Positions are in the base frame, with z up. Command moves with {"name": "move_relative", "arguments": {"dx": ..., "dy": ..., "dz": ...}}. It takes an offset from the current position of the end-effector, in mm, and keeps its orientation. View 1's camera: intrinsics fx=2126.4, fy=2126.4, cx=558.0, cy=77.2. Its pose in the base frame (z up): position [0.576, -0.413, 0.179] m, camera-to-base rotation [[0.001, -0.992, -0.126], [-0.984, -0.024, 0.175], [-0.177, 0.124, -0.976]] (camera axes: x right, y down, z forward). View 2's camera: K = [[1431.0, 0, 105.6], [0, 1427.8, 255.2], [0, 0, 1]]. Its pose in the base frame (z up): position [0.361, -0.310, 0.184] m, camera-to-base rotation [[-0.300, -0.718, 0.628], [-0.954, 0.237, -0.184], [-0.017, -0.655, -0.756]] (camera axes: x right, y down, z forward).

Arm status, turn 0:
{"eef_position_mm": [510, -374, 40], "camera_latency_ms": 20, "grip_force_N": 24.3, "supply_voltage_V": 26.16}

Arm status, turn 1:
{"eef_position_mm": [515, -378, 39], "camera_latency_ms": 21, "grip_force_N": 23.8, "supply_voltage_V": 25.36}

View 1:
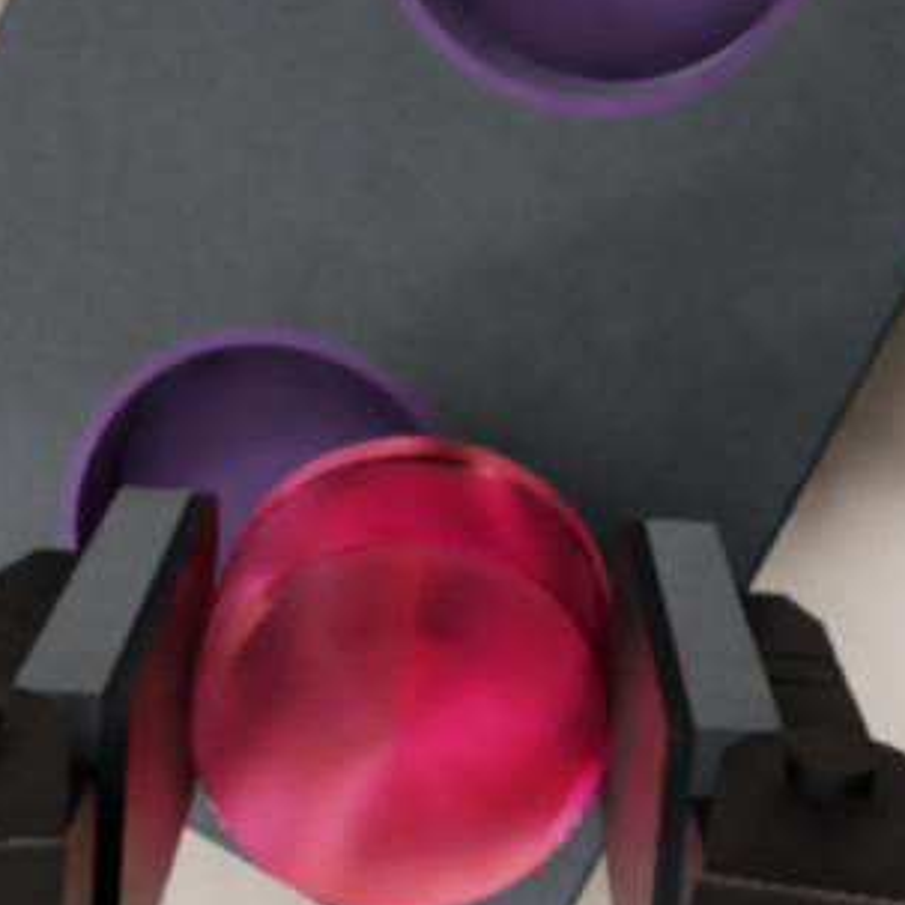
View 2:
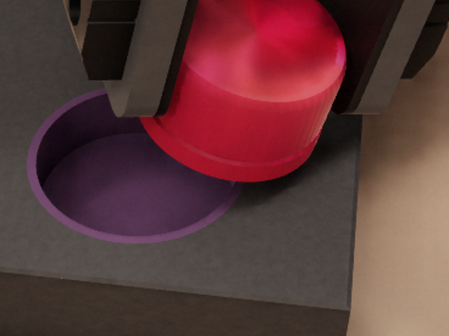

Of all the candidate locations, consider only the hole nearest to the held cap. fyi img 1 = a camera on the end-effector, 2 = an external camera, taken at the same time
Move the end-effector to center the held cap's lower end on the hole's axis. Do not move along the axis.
{"name": "move_relative", "arguments": {"dx": 2, "dy": 14, "dz": 0}}
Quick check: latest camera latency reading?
21 ms
